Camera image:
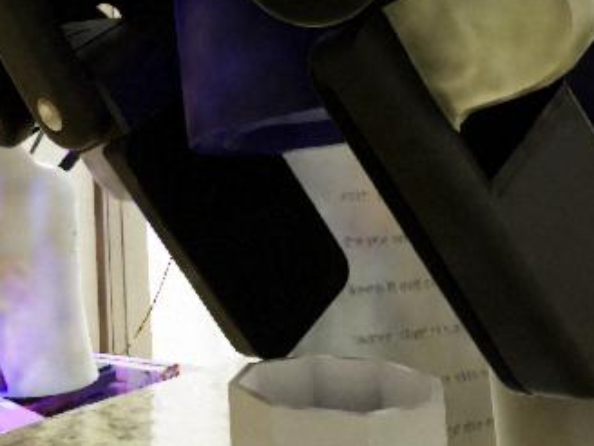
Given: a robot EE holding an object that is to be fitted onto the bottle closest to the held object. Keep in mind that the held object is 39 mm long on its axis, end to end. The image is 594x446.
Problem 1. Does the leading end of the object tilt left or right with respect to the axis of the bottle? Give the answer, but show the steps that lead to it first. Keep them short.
Leading end at (334, 131)
10 mm back along its center line: (322, 51)
If it were straight, that would be at (329, 49)
The difference has a component of 7.5 px left
At about 8.64 px/mm, that's 7.5 / 8.64 = 0.9 mm
Its upper end leans asin(0.9 / 10) = 5° that way, so its leading end points right
Answer: Right

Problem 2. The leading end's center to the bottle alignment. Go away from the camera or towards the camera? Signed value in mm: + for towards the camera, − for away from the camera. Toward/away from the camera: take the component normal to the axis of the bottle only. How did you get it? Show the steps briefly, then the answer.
Leading end at (334, 131), bottle at (334, 380)
Gap along the axis ≈ 28.6 mm
Pushed straight on, it lands at (351, 373)
Its miss has a component of 8.0 px away from the camera
Scale that way ≈ 2.46 px/mm
Offset = 8.0 / 2.46 = 3.3 mm
Answer: 3.3

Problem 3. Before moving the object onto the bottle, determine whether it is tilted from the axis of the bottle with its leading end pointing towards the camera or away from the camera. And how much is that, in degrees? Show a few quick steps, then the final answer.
Leading end at (334, 131)
10 mm back along its center line: (322, 51)
If it were straight, that would be at (329, 49)
The difference has a component of 1.0 px away from the camera
At about 1.63 px/mm, that's 1.0 / 1.63 = 0.6 mm
Its upper end leans asin(0.6 / 10) = 3° that way, so its leading end points towards the camera
Answer: 3° towards
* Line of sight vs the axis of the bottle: 74°
